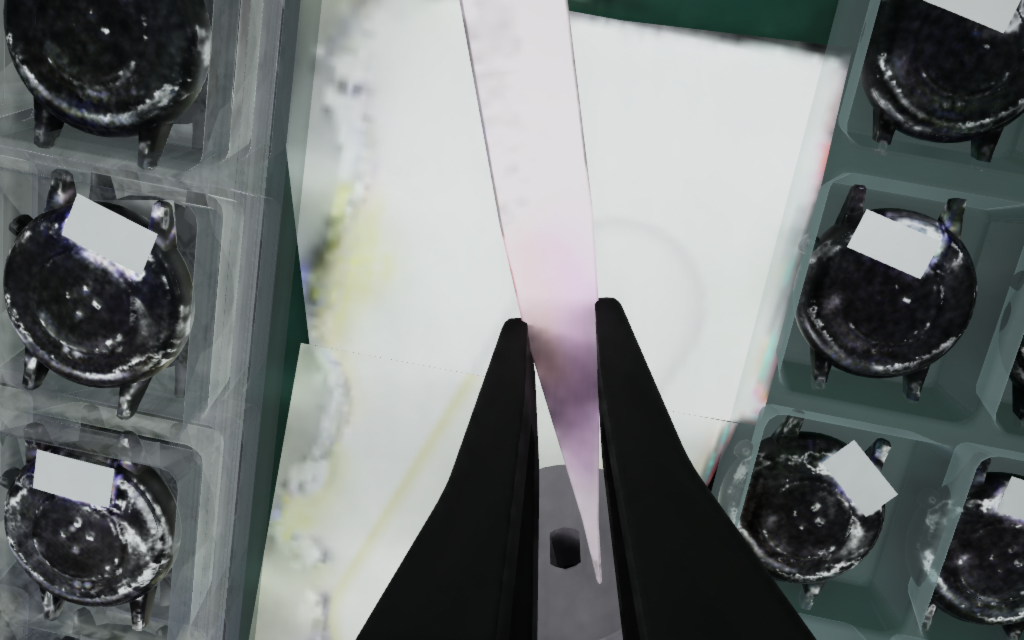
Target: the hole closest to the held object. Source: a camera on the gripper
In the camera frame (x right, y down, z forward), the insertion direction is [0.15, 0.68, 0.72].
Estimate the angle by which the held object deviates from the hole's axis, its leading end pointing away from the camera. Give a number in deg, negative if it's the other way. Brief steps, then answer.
If it were straight, the held object would be seen about 26° from end-on
It's seen about 30° from end-on
Its tail end leans 30 - 26 = 4° away from the camera, so its leading end points towards the camera
Final answer: -4
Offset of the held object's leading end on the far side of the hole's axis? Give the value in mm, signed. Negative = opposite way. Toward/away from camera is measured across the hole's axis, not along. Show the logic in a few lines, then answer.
Leading end at (598, 570), hole at (564, 547)
Gap along the axis ≈ 9.6 mm
Pushed straight in, it lands at (602, 591)
Its miss has a component of 49.4 px towards the camera
Scale that way ≈ 4.32 px/mm
Offset = 49.4 / 4.32 = 11.4 mm
Final answer: -11.4
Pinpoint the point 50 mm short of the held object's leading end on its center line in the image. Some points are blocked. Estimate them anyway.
(575, 411)
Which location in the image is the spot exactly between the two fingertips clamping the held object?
(562, 329)
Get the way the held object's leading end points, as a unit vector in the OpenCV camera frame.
[0.15, 0.73, 0.67]
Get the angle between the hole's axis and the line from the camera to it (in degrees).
28°
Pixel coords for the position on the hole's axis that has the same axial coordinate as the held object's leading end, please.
(560, 526)
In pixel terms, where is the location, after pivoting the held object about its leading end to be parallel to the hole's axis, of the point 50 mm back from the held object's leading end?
(575, 427)
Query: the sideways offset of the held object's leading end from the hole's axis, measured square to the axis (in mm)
13.0 mm
